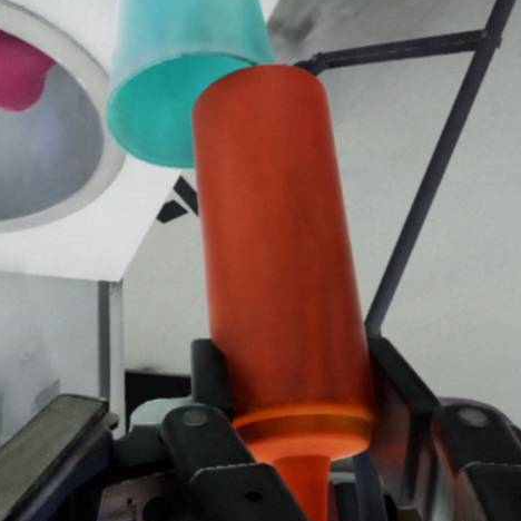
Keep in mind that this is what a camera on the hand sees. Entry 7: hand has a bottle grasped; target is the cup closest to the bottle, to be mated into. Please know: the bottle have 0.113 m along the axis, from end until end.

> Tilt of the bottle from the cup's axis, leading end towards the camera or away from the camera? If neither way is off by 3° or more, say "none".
none
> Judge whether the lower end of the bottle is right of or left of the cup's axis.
right
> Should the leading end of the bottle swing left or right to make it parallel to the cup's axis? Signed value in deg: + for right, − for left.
0
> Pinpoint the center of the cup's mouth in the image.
(194, 117)
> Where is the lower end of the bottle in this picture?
(257, 108)
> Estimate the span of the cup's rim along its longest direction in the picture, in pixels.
172
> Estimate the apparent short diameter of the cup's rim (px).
110
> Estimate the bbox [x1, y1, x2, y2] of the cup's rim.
[109, 56, 281, 167]
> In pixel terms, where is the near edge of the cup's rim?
(184, 56)
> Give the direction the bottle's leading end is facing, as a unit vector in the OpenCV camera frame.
[-0.02, -0.92, 0.39]
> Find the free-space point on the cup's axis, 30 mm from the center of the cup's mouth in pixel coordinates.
(201, 213)
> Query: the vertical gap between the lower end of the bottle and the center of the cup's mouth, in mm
0.4
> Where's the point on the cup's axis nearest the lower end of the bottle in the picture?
(194, 118)
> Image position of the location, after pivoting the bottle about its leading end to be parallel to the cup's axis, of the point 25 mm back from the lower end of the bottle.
(266, 188)
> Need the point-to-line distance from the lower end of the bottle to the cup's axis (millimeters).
16.8
